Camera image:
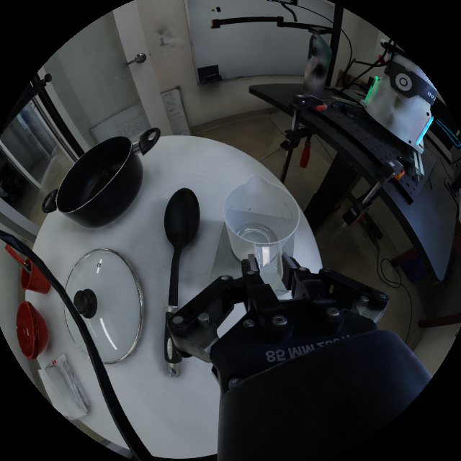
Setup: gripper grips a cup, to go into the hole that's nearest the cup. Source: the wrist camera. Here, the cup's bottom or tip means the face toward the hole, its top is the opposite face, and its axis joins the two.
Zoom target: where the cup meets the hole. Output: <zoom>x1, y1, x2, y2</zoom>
<zoom>210, 190, 330, 310</zoom>
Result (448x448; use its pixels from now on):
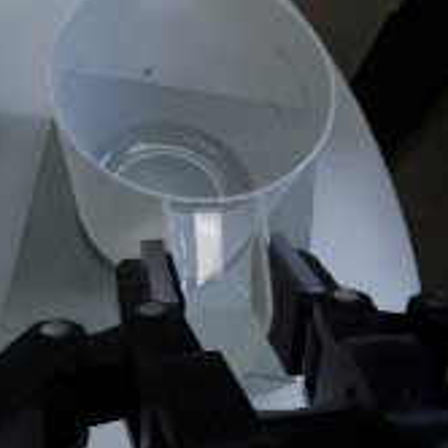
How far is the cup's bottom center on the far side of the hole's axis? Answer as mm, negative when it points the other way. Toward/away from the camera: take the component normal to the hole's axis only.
-3.7
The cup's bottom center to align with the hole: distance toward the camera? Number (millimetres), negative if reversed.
-3.7
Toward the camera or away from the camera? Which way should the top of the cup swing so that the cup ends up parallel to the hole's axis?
Toward
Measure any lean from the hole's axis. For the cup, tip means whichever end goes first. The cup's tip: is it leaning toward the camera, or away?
toward
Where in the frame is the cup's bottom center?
(165, 203)
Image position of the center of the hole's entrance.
(166, 202)
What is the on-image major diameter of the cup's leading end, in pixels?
158 px
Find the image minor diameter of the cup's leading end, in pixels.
142 px
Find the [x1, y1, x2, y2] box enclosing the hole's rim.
[74, 122, 256, 293]
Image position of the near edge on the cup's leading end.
(149, 277)
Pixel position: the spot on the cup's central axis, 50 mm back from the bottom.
(180, 135)
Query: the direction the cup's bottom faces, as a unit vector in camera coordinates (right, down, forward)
[0.03, 0.51, 0.86]
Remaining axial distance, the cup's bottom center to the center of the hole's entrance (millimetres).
Unclear from this far: about 0 to 22 mm. A closer look would help.
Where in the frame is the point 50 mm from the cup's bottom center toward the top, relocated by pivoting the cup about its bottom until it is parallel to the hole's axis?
(177, 146)
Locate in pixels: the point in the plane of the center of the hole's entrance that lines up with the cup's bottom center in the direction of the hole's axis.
(164, 211)
